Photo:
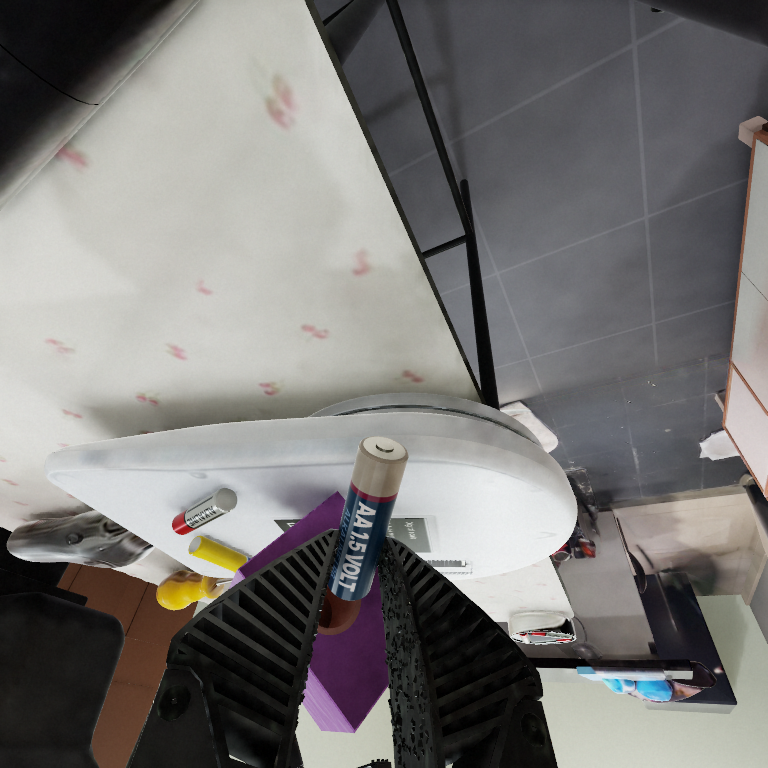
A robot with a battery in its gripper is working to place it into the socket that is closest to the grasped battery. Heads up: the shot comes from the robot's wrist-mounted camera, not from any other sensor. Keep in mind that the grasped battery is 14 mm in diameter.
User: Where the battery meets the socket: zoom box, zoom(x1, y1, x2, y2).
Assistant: zoom(240, 420, 480, 660)
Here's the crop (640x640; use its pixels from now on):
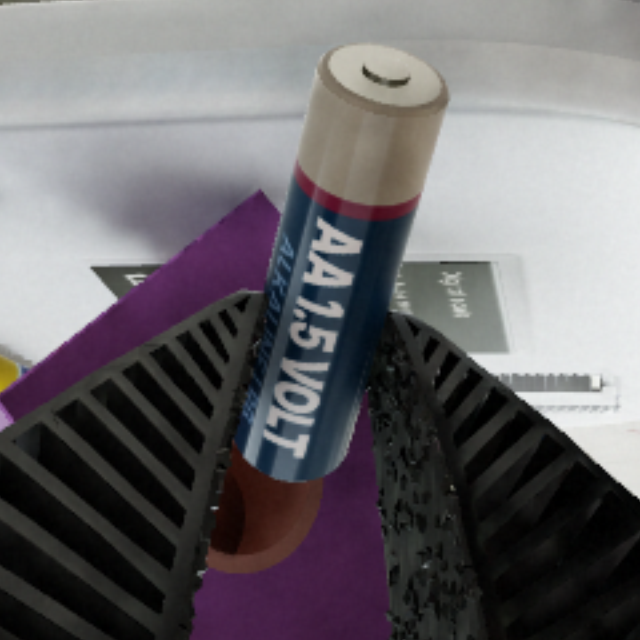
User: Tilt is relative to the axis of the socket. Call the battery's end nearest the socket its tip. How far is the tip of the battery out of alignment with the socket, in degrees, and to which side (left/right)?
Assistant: 6 degrees, right
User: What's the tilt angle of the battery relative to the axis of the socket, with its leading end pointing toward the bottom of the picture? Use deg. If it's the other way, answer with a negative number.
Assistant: 29
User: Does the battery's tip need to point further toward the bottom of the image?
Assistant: No
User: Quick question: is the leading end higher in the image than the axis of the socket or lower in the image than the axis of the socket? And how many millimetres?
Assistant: 0 mm
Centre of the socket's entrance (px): (243, 473)
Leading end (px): (289, 435)
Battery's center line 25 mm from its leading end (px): (335, 264)
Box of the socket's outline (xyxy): [173, 398, 309, 555]
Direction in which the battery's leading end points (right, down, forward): [-0.23, 0.92, 0.33]
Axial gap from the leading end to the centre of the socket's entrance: 20 mm
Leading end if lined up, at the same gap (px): (291, 437)
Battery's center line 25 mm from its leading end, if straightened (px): (367, 375)
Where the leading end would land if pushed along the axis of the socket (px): (241, 472)
